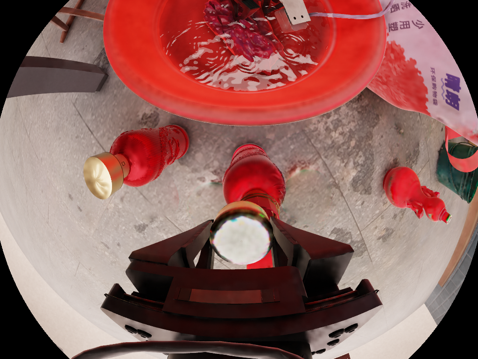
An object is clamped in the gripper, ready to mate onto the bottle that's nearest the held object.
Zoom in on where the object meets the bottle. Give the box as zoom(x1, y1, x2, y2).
zoom(160, 160, 310, 310)
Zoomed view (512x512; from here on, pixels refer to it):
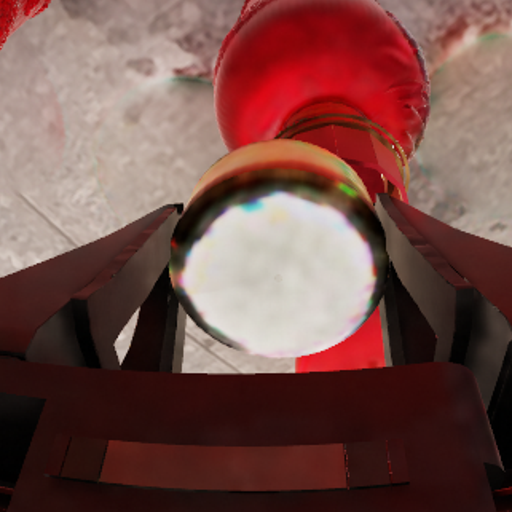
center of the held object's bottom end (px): [280, 227]
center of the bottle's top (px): [337, 222]
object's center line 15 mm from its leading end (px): [279, 256]
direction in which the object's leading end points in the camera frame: [0.02, -0.17, 0.99]
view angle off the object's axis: 25 degrees
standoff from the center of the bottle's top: 10.7 mm
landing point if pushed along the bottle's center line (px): [280, 202]
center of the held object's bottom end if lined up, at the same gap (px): [340, 248]
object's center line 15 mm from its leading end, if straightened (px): [279, 267]
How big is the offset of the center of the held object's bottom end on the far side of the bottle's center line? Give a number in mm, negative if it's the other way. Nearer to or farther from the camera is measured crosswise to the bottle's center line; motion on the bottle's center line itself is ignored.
-7.8
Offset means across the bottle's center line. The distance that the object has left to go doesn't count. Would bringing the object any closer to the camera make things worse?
Yes
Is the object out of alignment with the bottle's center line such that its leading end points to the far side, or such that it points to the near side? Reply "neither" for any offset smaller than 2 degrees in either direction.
far side
